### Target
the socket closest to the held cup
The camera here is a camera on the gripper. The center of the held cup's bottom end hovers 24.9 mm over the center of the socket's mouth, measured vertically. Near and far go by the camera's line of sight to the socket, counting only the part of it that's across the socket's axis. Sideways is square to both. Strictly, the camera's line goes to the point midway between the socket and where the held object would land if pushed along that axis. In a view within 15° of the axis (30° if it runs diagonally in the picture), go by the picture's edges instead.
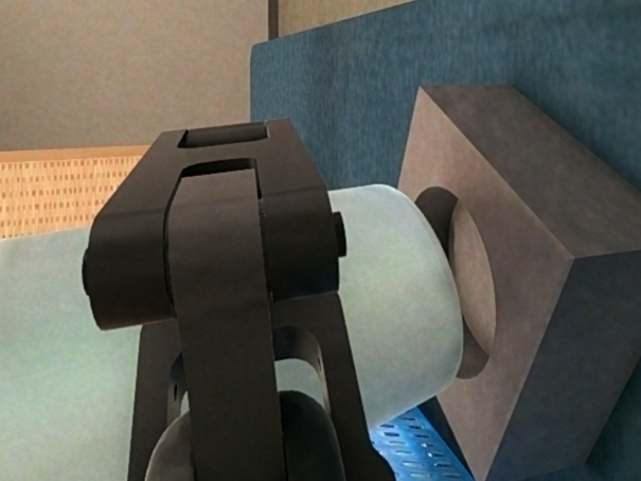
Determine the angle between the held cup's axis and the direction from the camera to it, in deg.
65
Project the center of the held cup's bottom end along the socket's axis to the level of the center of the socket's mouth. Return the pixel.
x=476, y=271
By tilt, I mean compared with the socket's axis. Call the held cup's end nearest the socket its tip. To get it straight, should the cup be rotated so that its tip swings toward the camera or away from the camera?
Toward the camera
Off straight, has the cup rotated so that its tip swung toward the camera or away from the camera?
Away from the camera
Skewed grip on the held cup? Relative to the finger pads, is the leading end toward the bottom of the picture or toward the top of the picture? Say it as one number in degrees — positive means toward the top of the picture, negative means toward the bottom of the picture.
+1
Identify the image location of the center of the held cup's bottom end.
x=408, y=280
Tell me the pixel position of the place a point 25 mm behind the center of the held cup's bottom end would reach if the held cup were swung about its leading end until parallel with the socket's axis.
x=332, y=290
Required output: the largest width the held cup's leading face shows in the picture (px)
207
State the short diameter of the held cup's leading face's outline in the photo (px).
84
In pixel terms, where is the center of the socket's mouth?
x=443, y=278
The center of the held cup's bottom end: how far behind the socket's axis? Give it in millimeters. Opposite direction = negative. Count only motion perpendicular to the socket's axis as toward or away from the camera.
-24.6
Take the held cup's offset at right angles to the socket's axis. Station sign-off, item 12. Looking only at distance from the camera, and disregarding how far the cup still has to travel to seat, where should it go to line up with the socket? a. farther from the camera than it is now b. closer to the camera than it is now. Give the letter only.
a
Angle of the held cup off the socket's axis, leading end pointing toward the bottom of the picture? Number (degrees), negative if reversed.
-9
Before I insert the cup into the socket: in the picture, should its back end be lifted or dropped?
Lifted
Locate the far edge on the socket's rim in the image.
x=408, y=282
